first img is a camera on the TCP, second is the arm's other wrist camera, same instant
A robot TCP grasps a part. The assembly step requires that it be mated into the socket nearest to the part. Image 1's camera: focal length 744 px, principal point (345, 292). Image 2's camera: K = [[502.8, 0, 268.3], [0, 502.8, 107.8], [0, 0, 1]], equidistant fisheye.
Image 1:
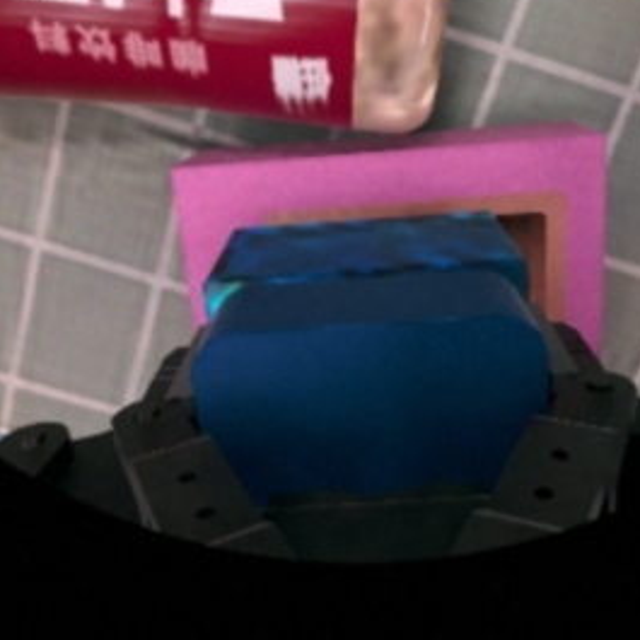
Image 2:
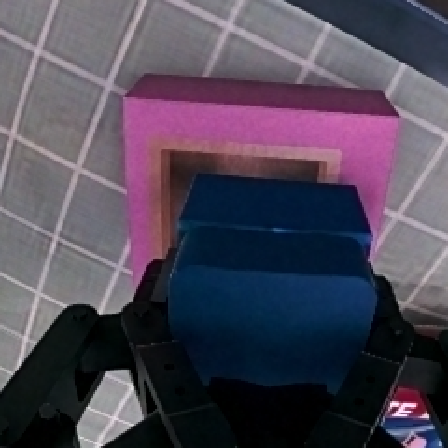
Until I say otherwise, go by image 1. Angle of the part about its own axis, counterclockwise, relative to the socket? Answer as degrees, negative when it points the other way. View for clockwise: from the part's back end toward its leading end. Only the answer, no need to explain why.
-0.4

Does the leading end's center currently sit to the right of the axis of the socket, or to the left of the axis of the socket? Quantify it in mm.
left, 13.0 mm

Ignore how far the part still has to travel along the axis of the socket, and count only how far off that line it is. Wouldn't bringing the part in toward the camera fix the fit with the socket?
No

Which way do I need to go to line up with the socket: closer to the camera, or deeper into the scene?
Deeper into the scene.

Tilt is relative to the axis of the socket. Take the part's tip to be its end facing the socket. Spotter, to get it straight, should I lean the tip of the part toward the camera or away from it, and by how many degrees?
Away from the camera, 2.8°

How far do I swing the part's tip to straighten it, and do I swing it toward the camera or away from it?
2.8°, away from the camera
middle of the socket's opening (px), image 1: (420, 343)
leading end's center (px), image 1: (369, 338)
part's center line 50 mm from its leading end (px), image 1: (374, 445)
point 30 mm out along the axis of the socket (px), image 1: (429, 392)
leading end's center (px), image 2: (269, 248)
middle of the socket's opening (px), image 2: (239, 227)
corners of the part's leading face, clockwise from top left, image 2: (195, 171), (357, 184), (334, 311), (192, 300)
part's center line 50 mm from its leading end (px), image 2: (267, 327)
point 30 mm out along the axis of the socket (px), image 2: (234, 270)
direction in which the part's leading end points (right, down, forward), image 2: [0.01, -0.27, 0.96]
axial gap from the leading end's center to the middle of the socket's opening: 6.9 mm
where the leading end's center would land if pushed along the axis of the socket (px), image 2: (269, 238)
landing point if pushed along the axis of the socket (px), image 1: (369, 329)

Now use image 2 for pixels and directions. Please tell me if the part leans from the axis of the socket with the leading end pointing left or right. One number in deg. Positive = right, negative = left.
0.8
